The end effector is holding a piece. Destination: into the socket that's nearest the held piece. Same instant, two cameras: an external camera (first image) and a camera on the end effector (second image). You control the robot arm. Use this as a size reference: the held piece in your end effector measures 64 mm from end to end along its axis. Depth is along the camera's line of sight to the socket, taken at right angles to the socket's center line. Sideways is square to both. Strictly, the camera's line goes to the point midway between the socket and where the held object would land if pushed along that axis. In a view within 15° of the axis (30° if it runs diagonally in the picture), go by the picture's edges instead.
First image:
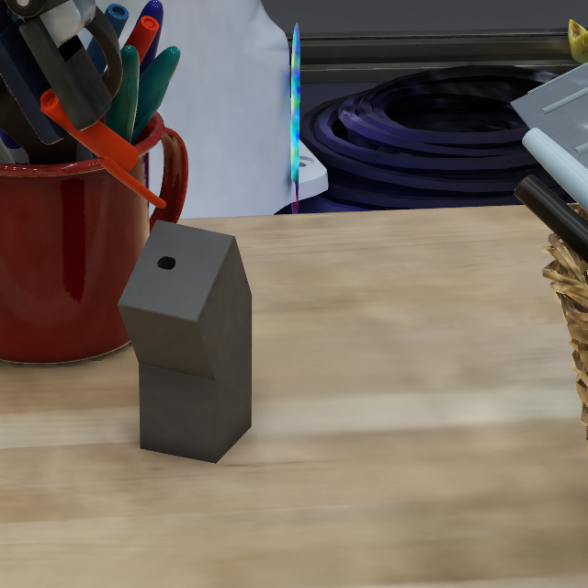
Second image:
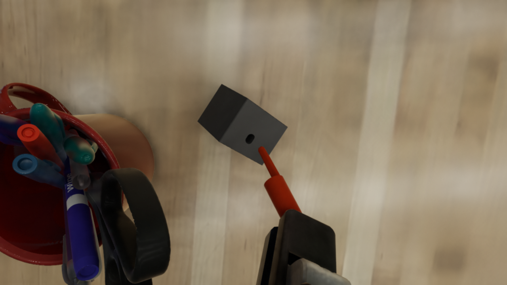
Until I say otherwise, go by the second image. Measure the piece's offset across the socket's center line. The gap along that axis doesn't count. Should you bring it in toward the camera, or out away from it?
Out away from it
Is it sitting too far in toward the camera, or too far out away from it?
Too far in toward the camera
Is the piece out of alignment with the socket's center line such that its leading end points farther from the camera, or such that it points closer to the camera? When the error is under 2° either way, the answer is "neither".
closer
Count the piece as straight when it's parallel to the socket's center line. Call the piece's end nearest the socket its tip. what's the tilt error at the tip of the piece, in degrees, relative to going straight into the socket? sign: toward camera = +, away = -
+15°
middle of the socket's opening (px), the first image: (166, 262)
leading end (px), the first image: (163, 206)
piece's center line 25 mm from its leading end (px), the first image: (118, 171)
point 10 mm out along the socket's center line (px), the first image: (161, 245)
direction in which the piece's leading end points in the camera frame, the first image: [0.54, 0.41, 0.73]
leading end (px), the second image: (260, 147)
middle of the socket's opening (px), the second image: (249, 138)
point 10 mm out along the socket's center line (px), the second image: (258, 145)
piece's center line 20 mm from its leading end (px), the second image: (276, 178)
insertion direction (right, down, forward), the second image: [-0.48, -0.37, 0.80]
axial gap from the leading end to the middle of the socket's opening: 0.0220 m
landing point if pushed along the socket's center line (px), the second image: (241, 132)
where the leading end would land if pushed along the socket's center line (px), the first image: (176, 245)
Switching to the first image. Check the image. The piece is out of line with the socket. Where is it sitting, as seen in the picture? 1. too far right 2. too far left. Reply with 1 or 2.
1
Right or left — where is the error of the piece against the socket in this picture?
Right
